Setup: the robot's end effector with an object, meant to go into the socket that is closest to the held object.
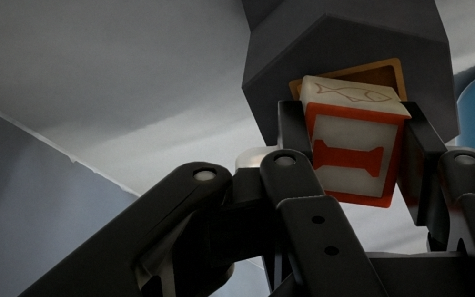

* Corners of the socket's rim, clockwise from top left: (295, 85), (393, 64), (408, 137), (319, 154)
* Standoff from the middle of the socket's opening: 10 mm
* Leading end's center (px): (340, 122)
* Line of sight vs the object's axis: 19.6°
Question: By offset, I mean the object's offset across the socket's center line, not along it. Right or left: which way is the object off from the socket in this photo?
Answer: It's off to the left.
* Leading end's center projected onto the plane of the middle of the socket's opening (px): (339, 105)
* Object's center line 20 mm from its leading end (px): (346, 143)
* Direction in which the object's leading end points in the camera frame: [0.01, -0.33, 0.94]
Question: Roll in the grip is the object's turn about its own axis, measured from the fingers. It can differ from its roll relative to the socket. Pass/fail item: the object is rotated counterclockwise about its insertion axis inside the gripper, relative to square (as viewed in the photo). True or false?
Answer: False
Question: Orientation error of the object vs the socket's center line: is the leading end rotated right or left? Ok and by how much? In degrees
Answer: 4.6° left
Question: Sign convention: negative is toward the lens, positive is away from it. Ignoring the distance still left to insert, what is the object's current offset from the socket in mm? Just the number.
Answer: -4
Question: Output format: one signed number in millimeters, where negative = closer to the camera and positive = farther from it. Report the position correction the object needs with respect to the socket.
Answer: 4
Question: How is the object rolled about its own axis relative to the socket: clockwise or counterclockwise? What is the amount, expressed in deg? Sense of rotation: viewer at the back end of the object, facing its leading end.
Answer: 24.6° clockwise
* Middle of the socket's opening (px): (353, 112)
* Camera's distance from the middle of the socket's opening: 19.9 cm
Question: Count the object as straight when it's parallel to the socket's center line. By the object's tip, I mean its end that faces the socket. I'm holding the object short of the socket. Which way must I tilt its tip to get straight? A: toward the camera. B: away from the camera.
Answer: A
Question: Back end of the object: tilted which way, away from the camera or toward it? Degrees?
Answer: Toward the camera, 20.5°
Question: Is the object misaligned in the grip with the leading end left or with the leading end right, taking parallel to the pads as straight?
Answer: Right
